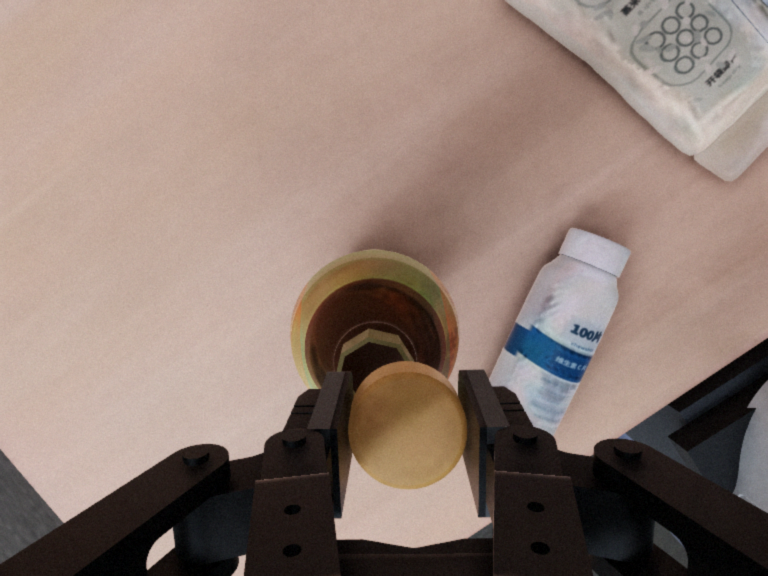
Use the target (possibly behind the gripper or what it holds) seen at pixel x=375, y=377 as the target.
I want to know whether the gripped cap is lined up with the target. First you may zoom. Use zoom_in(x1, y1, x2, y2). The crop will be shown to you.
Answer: zoom_in(260, 320, 510, 570)
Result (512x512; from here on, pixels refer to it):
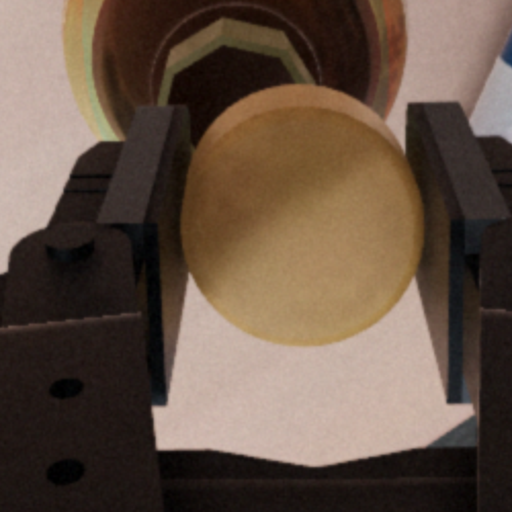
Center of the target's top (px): (236, 118)
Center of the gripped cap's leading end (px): (298, 193)
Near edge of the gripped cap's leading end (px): (292, 82)
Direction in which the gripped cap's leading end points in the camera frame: [0.02, -0.06, 1.00]
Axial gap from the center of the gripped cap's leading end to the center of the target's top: 16 mm
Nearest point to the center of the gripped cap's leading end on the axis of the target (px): (235, 152)
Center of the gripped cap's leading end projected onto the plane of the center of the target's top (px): (293, 156)
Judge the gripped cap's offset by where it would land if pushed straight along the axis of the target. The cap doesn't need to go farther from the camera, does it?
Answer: No, it doesn't.
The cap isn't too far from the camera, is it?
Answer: Yes, it is.
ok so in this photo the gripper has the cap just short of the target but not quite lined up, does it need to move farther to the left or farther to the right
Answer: farther to the left
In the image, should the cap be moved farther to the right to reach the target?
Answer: No
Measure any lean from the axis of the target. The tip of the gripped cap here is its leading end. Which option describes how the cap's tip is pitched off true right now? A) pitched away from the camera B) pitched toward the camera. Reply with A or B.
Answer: A
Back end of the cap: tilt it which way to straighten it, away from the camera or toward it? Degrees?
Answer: Away from the camera, 5°
